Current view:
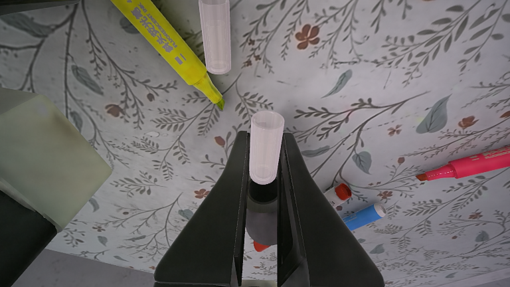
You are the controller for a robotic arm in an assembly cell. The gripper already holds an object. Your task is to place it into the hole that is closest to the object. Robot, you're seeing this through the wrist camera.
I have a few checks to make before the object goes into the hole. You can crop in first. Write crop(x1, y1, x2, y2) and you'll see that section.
crop(190, 90, 330, 230)
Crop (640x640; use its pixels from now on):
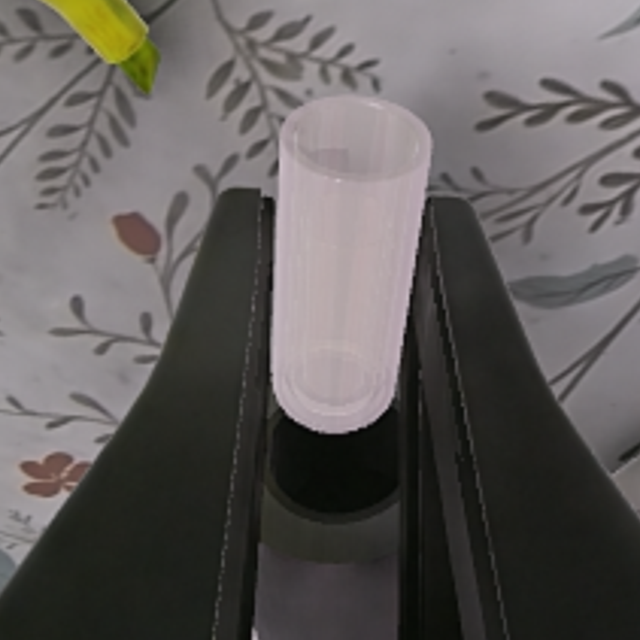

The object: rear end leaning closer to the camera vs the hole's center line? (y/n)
no

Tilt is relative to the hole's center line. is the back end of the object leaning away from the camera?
yes

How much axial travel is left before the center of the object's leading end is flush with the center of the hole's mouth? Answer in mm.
12.5 mm

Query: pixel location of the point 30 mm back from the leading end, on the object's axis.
(351, 187)

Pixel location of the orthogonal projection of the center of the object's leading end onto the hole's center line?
(331, 388)

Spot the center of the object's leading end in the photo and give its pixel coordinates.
(332, 386)

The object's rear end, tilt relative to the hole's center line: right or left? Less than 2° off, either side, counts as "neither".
right

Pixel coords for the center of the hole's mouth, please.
(340, 449)

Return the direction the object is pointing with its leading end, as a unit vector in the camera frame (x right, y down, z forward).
[-0.04, 0.76, 0.65]

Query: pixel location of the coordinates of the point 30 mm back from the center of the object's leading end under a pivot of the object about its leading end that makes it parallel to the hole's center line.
(306, 202)

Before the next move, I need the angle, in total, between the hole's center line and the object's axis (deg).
10°
